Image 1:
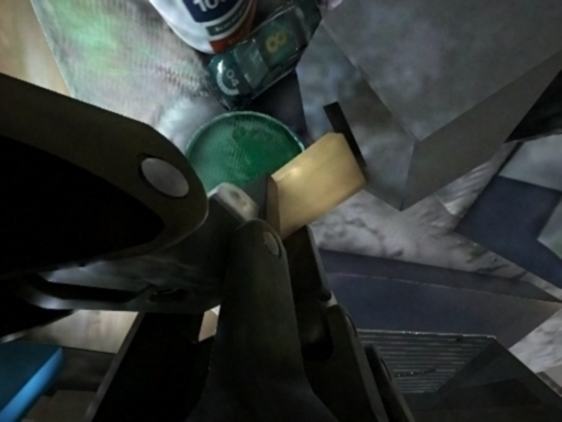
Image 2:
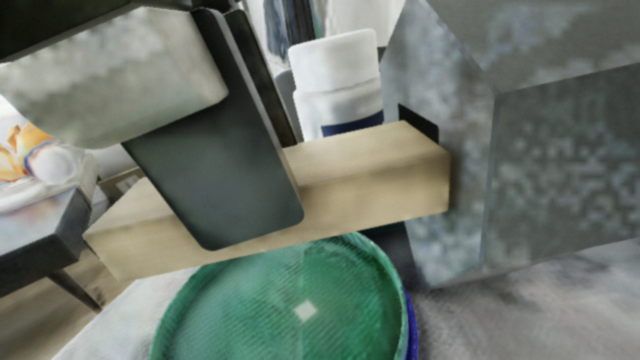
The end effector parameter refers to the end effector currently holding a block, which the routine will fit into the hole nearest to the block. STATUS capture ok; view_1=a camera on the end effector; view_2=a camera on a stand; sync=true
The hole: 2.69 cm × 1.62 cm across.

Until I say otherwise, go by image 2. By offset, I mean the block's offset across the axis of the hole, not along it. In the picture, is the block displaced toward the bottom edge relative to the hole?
Yes
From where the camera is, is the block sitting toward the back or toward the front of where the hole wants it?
front
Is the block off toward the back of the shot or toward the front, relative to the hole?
Toward the front
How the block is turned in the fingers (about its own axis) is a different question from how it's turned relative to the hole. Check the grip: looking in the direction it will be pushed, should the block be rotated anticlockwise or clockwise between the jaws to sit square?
It should be rotated clockwise between the jaws.
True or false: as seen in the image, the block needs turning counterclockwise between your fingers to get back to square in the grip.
False
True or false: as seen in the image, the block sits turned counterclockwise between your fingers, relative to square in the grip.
True
